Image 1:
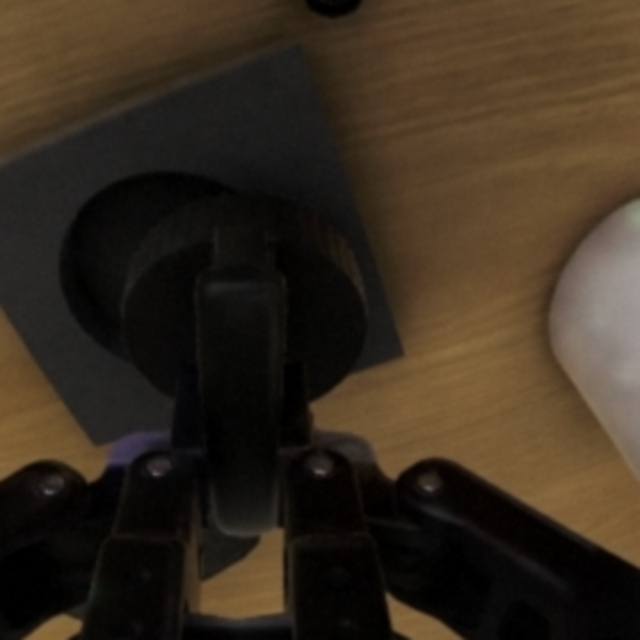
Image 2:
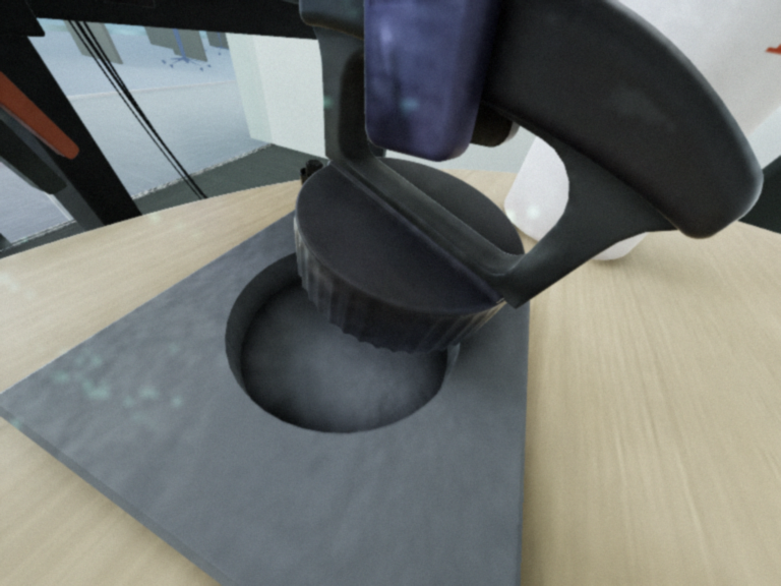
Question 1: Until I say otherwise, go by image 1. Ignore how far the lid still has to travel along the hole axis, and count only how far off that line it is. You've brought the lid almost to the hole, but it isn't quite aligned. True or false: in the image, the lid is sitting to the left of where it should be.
False
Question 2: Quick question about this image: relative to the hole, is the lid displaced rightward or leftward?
It's displaced rightward.
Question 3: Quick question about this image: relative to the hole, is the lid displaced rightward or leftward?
It's displaced rightward.
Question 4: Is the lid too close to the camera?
Yes.
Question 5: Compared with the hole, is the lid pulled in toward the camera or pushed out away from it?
Pulled in
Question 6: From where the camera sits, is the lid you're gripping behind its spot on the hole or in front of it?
In front
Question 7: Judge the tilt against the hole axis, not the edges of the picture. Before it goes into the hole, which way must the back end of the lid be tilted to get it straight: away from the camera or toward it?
The back end must be tilted 7.7° toward the camera.
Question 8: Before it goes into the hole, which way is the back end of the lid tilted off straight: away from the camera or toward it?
The back end is tilted 7.7° away from the camera.
